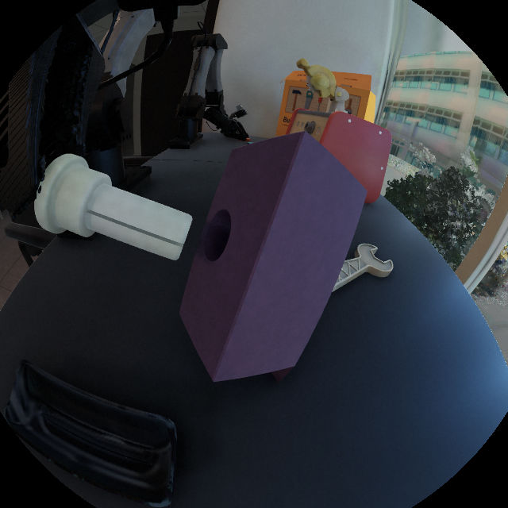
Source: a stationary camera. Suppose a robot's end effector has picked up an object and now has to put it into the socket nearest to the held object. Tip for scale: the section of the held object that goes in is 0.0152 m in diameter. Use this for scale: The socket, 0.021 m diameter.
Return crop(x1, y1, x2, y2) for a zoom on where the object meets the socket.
crop(0, 90, 300, 390)
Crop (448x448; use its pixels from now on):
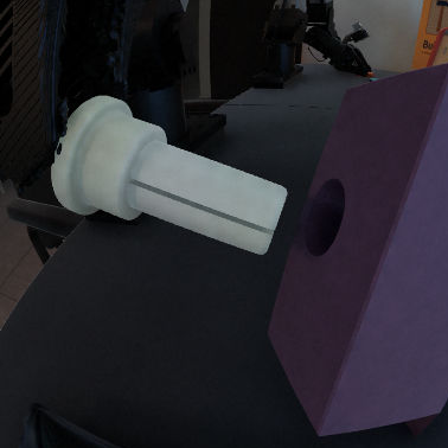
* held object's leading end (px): [276, 222]
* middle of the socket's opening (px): [323, 216]
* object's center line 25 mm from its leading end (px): [171, 183]
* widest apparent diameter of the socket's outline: 80 px
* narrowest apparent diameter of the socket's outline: 34 px
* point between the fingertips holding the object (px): [78, 168]
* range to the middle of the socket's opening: 8.1 cm
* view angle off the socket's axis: 65.3°
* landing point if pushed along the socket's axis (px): [336, 237]
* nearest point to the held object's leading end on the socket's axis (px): [270, 202]
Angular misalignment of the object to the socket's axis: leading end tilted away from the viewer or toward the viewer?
toward
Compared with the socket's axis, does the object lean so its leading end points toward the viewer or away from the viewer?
toward
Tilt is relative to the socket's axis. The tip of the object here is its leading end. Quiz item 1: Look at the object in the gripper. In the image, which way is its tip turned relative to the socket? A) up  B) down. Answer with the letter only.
B
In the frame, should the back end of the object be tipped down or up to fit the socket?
down
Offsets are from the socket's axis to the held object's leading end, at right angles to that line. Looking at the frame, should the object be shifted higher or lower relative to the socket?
Higher
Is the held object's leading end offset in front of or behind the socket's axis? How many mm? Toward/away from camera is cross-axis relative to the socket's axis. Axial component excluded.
9.9 mm in front
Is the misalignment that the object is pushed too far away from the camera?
No
